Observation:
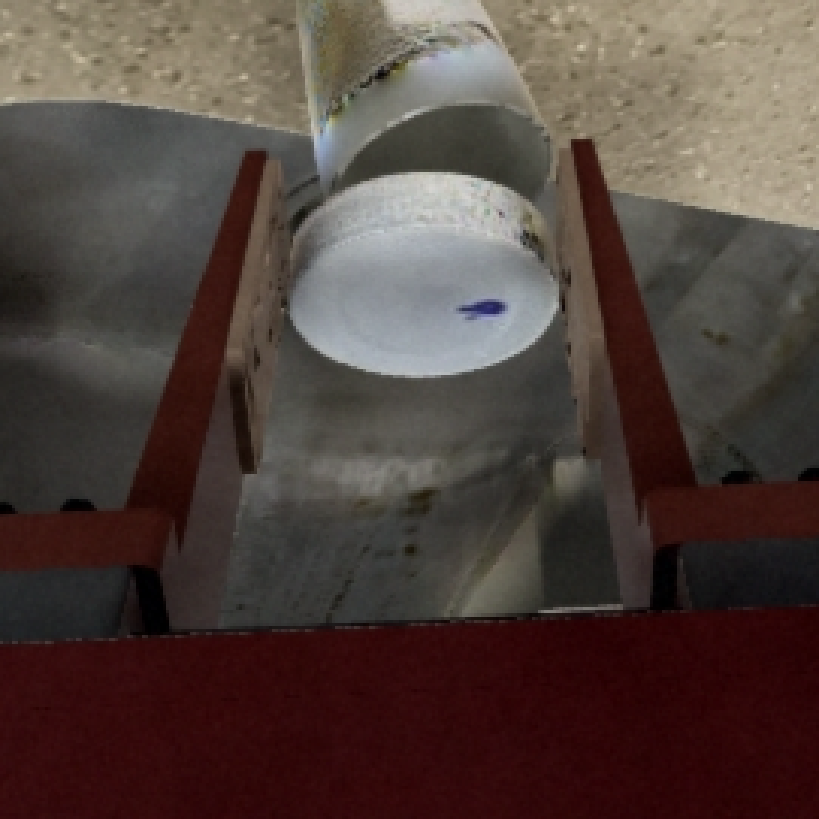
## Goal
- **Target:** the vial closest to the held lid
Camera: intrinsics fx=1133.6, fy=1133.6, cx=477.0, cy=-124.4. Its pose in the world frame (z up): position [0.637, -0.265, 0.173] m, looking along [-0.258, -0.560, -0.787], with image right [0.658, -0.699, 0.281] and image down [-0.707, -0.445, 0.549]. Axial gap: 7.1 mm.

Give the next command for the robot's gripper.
Swing the held lid's tail end 14 degrees to the right, pivoting on its leading end. Move the held lid 0.006 m to the right and 0.005 m nearer to the camera. Then guide it straight on.
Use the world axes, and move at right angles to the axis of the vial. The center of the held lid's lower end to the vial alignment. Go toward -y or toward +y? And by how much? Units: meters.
0.000 m
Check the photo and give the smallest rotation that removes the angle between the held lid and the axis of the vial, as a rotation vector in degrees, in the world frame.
[8, 12, 0]
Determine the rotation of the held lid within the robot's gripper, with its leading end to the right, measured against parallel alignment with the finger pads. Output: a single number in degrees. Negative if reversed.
0
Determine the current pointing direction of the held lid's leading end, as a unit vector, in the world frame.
[0.20, -0.14, -0.97]
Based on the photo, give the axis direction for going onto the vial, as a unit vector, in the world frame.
[0.00, 0.00, -1.00]
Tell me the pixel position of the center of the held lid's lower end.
x=424, y=253
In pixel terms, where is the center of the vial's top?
x=444, y=186
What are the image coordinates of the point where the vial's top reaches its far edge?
x=464, y=254
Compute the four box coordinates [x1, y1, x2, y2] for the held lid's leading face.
[291, 170, 553, 324]
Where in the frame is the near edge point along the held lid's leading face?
x=396, y=172
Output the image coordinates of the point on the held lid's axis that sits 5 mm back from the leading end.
x=424, y=280
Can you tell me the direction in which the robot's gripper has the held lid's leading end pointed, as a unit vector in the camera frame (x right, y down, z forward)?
[-0.04, -0.61, 0.79]
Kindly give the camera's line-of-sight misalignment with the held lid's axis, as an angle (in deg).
56 degrees
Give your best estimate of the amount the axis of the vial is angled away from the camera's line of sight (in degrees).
52 degrees
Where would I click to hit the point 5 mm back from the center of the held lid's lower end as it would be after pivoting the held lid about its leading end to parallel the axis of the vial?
x=431, y=278
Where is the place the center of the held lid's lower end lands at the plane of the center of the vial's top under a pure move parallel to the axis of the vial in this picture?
x=413, y=218
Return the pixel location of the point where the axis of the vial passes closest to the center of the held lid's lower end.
x=455, y=220
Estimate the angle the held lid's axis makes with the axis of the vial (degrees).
14 degrees
